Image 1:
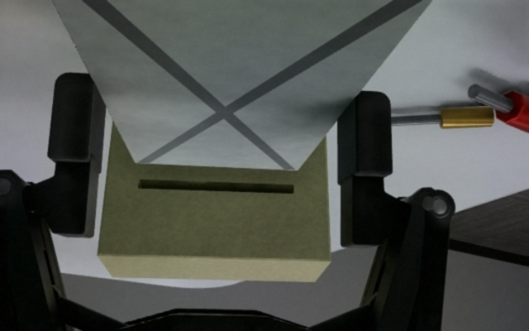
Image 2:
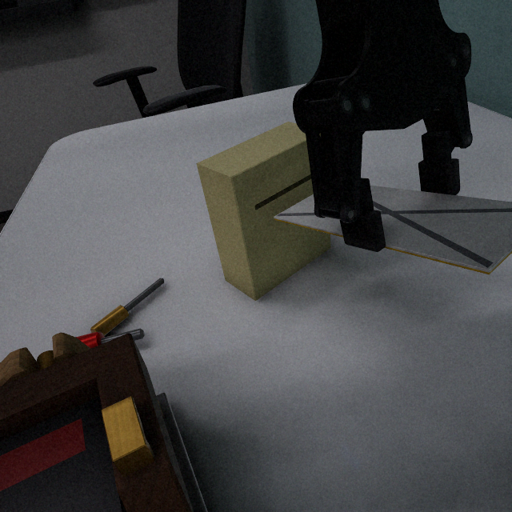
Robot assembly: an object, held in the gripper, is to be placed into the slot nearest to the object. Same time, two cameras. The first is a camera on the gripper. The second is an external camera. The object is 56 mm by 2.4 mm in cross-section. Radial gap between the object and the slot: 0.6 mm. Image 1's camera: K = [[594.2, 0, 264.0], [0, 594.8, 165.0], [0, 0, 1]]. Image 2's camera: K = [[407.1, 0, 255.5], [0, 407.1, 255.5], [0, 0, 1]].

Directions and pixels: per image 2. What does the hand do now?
Swing the object's back end 7° down in the image and 8° away from the camera, pivoting on its leading end. Move the object 1.5 mm up in the image and 1.2 mm towards the camera. Then guide it straight in.
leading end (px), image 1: (217, 163)
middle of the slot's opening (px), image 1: (216, 186)
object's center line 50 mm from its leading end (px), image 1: (222, 123)
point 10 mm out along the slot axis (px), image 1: (217, 176)
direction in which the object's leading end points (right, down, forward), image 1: [-0.10, 0.21, 0.97]
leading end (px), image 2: (306, 199)
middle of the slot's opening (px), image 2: (287, 189)
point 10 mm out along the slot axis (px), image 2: (298, 193)
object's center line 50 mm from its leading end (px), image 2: (370, 211)
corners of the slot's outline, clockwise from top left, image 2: (254, 205), (316, 170), (316, 175), (255, 210)
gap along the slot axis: 17.2 mm
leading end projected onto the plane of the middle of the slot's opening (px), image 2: (287, 192)
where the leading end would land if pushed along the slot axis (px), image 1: (217, 181)
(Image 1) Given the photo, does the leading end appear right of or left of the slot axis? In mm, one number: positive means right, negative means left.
0.0
